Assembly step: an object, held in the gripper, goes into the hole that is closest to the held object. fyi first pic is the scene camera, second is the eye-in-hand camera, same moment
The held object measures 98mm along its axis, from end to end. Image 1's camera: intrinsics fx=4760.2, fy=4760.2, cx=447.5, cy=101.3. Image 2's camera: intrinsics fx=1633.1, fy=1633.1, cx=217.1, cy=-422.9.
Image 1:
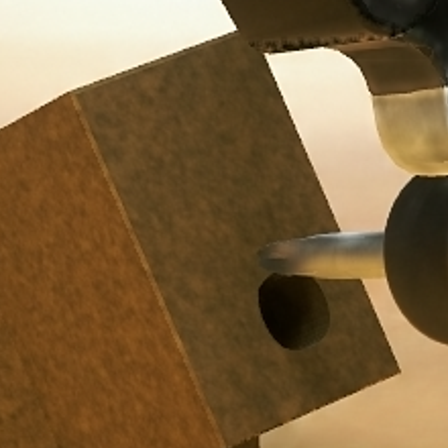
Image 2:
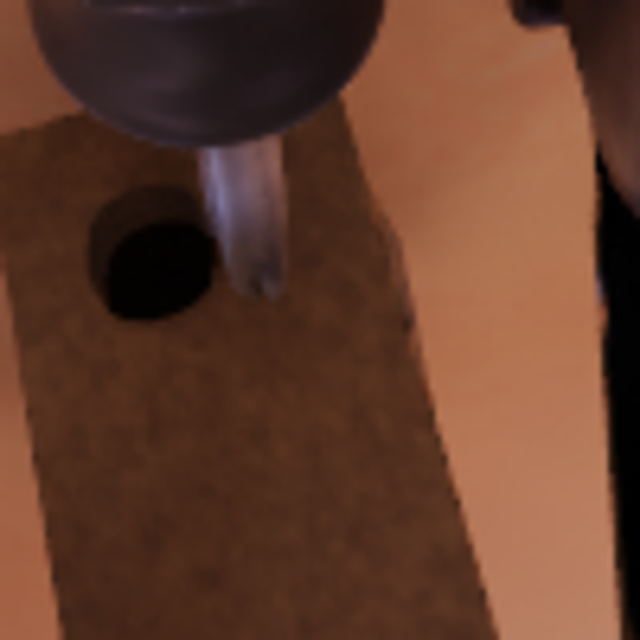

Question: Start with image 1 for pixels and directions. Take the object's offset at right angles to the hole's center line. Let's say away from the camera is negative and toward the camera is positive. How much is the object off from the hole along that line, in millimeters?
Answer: +9 mm

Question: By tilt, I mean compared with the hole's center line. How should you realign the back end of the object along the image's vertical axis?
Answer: Tilt it up

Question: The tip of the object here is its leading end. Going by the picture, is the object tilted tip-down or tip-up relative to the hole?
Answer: tip-up
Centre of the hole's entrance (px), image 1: (293, 308)
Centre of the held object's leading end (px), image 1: (264, 257)
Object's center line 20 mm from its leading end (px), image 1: (354, 255)
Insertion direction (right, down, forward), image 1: [-0.58, 0.28, 0.77]
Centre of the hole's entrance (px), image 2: (151, 251)
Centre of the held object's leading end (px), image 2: (264, 286)
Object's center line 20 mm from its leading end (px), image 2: (242, 155)
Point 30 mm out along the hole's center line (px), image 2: (105, 150)
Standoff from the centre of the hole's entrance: 10 mm
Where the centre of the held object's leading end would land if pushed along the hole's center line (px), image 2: (271, 314)
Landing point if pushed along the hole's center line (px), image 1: (223, 277)

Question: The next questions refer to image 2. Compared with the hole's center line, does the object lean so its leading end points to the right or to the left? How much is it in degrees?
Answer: 1° right

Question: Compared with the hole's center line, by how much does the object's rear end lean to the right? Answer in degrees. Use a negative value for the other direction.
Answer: -1

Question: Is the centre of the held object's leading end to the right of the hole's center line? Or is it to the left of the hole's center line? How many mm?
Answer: 11 mm right
